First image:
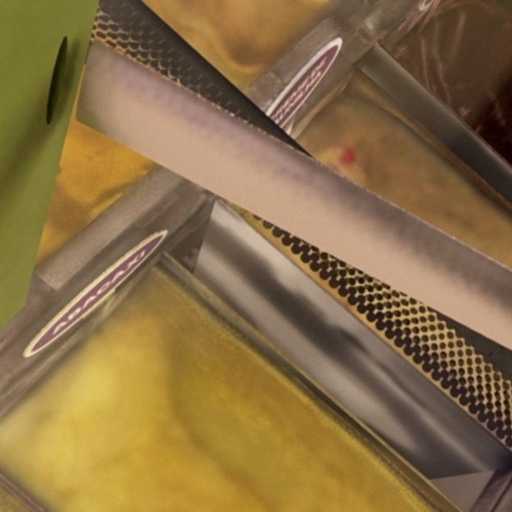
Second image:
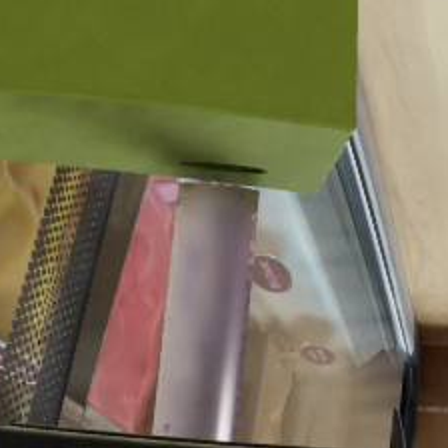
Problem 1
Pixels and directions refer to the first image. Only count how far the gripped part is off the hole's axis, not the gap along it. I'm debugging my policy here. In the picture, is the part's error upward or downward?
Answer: Upward

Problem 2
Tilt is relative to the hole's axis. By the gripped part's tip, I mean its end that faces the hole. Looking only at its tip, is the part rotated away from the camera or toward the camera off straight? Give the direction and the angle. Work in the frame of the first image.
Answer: Toward the camera, 3.9°

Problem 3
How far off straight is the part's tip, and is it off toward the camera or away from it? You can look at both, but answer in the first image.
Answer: 3.9°, toward the camera

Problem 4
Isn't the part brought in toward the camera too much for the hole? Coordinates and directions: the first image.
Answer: No

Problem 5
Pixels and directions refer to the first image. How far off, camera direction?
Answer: 4.2 mm too far from the camera.

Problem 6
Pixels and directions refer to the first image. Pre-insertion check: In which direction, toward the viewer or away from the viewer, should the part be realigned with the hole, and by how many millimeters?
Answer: Toward the viewer, 4.2 mm

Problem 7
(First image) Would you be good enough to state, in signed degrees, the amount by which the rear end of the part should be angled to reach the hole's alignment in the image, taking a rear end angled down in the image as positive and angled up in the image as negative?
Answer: +3.3°
